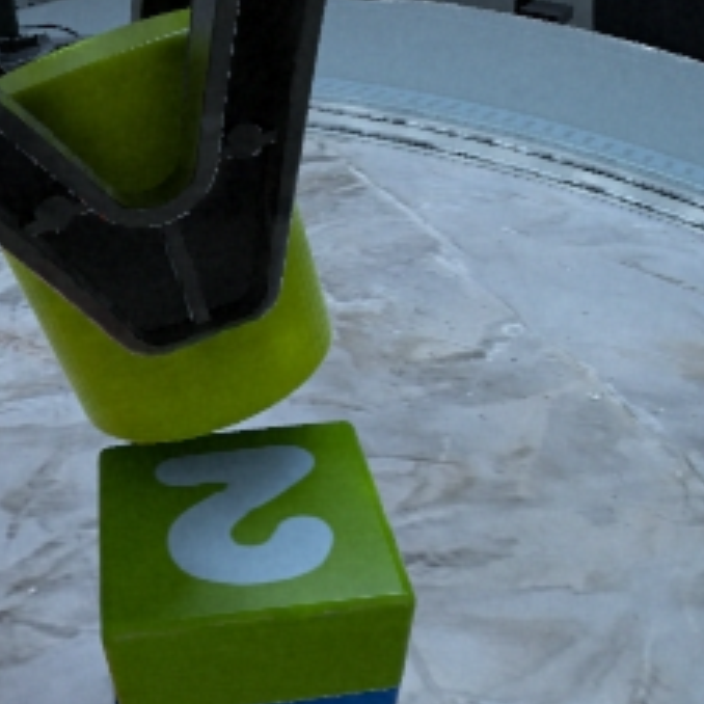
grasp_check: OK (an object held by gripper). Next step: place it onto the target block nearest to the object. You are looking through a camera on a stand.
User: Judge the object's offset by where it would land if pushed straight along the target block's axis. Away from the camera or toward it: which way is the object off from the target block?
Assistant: away
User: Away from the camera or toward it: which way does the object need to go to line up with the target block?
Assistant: toward
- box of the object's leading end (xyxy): [87, 302, 335, 448]
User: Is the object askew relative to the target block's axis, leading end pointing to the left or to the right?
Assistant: right
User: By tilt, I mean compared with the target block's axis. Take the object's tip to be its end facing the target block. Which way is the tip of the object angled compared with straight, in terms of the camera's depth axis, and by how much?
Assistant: Toward the camera, 2.4°
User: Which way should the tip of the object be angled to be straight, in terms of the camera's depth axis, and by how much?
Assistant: Away from the camera, 2.4°
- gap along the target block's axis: 5.4 mm
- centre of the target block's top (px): (242, 510)
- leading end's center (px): (207, 367)
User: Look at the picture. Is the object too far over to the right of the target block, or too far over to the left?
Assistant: left
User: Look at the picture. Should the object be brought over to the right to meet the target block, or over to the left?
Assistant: right
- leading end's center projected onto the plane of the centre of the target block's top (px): (210, 406)
